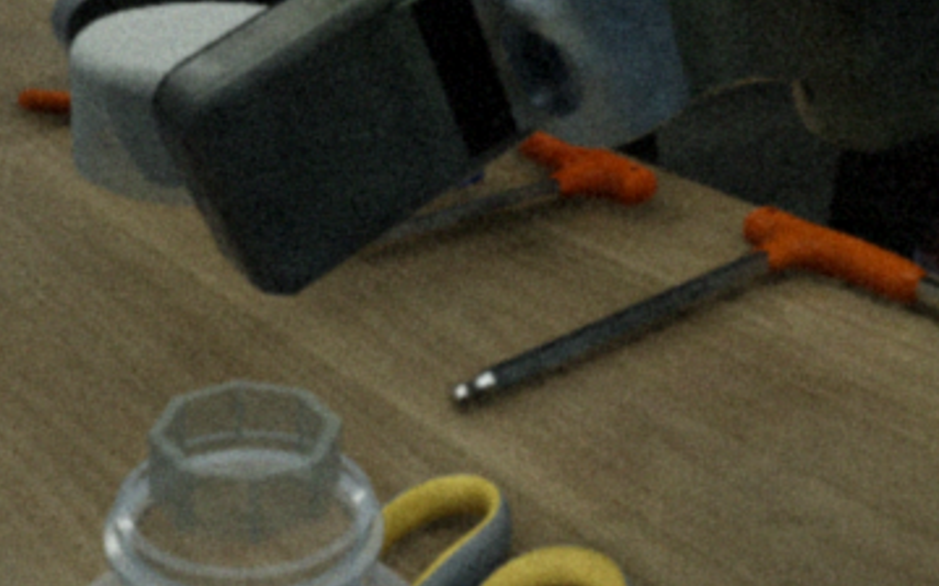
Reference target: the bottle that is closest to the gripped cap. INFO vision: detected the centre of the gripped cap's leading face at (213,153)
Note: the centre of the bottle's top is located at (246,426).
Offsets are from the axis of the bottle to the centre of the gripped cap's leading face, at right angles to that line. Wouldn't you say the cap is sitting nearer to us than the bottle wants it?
Yes
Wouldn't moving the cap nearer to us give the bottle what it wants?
No
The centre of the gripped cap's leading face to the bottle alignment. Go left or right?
Right
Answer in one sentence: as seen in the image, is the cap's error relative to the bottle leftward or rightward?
Its error is leftward.
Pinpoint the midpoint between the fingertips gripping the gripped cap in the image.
(145,143)
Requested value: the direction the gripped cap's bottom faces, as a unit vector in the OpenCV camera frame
[-0.06, 0.92, 0.40]
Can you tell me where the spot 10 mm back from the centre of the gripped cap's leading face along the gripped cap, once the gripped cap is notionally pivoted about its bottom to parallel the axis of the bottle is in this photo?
(213,49)
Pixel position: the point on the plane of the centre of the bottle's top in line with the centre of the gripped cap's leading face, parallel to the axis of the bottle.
(215,452)
